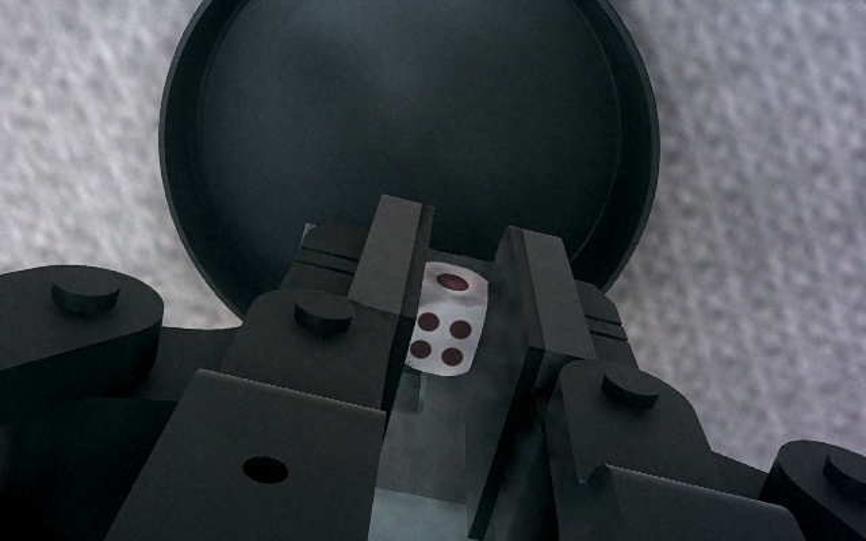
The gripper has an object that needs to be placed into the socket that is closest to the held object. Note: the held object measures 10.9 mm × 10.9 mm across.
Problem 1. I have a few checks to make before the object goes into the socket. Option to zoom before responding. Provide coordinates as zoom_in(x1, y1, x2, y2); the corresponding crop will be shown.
zoom_in(300, 230, 600, 530)
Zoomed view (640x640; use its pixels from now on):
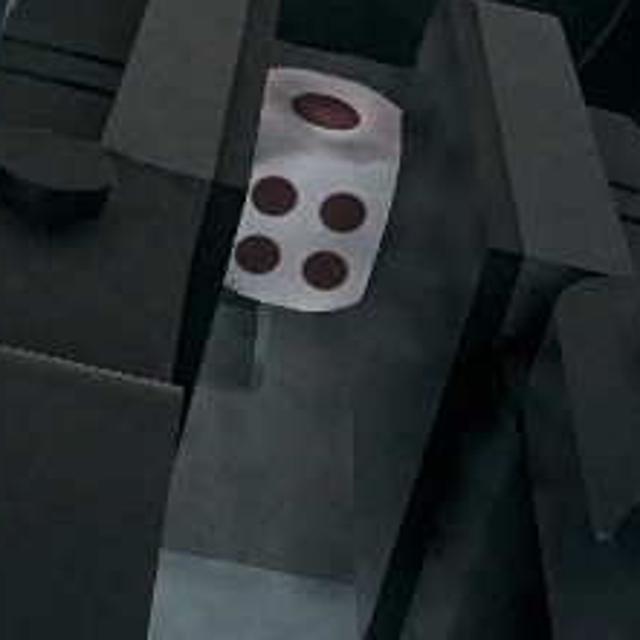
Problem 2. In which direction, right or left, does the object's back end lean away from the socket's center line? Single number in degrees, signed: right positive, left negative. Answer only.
1
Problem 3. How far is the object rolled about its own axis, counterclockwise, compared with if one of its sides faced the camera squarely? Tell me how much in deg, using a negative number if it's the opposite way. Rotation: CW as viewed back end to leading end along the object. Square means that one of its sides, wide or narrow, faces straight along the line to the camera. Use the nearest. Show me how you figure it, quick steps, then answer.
Across its leading end, its midline runs from [195, 241] to [366, 281]
Square to the camera, that would run from [196, 236] to [366, 286]
So it's rolled about 6° counterclockwise
So: 6
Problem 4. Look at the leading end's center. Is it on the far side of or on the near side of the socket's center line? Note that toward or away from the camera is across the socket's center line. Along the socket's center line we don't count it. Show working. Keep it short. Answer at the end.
Leading end at [281, 261], socket at [170, 296]
Gap along the axis ≈ 3.5 mm
Pushed straight in, it lands at [270, 299]
Its miss has a component of 23.6 px to the far side
Scale that way ≈ 11.6 px/mm
Offset = 23.6 / 11.6 = 2.0 mm
So: Far side
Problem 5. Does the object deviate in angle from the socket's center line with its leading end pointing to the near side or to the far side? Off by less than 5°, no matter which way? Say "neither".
Near side
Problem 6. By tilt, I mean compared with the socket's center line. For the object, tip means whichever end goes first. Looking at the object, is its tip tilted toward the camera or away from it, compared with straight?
toward
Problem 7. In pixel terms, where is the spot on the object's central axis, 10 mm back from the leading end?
[321, 124]
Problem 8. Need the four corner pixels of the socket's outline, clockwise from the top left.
[85, 205], [279, 245], [261, 393], [53, 352]
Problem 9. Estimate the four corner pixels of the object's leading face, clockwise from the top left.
[202, 197], [367, 236], [365, 330], [188, 288]
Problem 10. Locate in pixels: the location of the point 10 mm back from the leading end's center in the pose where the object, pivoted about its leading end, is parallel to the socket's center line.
[315, 147]
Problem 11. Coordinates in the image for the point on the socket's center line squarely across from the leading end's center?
[179, 258]
